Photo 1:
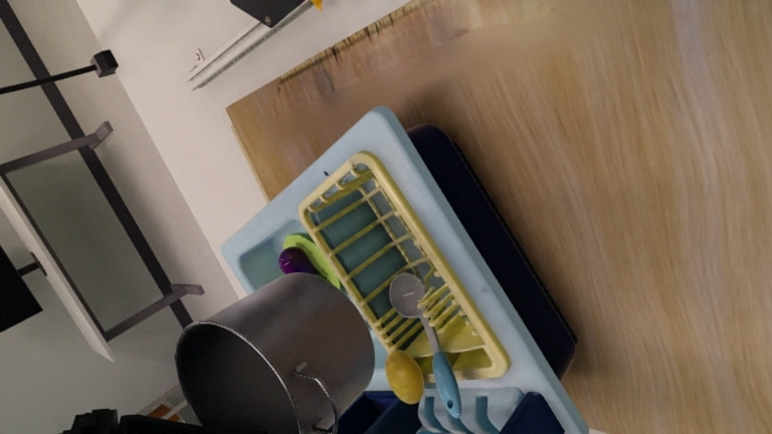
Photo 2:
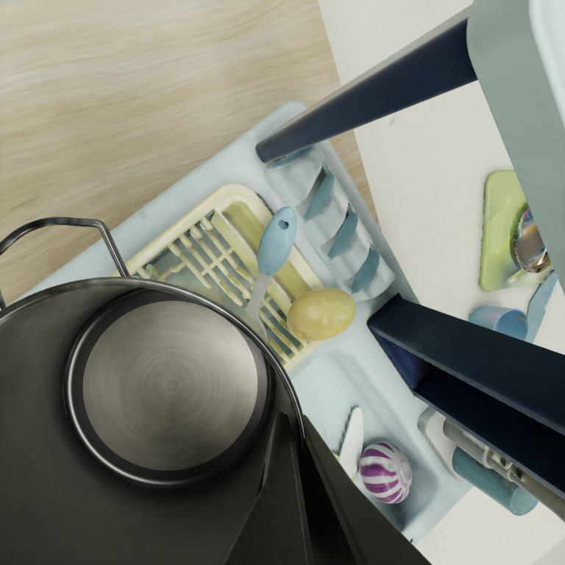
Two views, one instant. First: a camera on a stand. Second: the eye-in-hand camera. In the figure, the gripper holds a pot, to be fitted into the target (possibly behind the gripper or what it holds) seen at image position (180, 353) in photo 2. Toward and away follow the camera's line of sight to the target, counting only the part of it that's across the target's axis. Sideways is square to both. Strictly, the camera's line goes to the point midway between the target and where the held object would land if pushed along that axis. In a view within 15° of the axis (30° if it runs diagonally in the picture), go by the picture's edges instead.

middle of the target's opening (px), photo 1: (382, 272)
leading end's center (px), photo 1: (319, 335)
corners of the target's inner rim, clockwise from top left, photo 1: (298, 213), (363, 158), (487, 346), (396, 360)
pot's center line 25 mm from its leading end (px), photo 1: (293, 355)
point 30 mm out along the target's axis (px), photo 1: (355, 293)
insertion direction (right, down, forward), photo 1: [0.66, -0.45, 0.61]
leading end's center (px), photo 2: (172, 385)
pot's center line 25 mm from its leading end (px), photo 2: (159, 405)
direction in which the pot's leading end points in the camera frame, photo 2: [-0.10, -0.01, 0.99]
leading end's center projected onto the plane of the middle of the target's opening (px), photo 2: (167, 330)
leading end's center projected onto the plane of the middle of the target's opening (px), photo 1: (397, 271)
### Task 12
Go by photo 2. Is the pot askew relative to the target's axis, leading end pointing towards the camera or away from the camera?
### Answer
away
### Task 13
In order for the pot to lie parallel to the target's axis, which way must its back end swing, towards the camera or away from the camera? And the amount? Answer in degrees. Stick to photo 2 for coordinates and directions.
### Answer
12° away
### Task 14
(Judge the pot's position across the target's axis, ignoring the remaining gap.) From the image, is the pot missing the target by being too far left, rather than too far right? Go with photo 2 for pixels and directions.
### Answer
Yes
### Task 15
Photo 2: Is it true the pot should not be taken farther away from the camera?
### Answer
No
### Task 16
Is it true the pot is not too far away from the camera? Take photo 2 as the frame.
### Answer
Yes
